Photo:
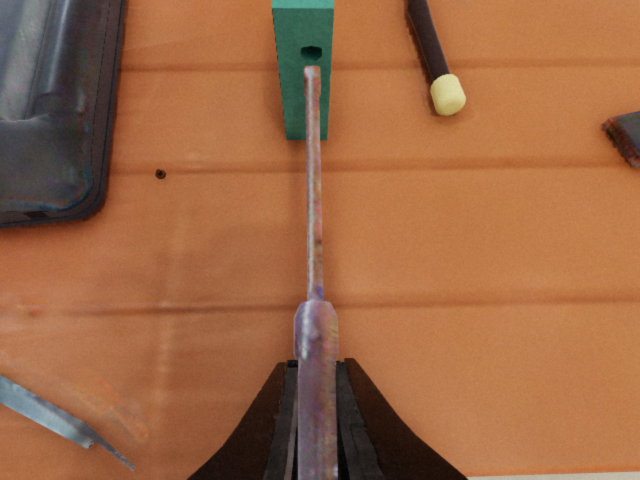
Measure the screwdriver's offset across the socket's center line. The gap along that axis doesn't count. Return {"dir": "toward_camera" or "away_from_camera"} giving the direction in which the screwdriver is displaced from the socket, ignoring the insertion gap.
{"dir": "toward_camera"}
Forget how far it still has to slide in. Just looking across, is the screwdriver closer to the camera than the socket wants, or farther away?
closer
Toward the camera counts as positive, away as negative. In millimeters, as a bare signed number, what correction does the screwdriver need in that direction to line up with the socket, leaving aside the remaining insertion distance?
-1.5
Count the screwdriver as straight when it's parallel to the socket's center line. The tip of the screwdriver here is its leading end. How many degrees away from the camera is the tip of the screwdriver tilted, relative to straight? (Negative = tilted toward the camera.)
-8.5°
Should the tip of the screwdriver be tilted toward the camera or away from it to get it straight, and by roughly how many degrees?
Away from the camera, 8.5°
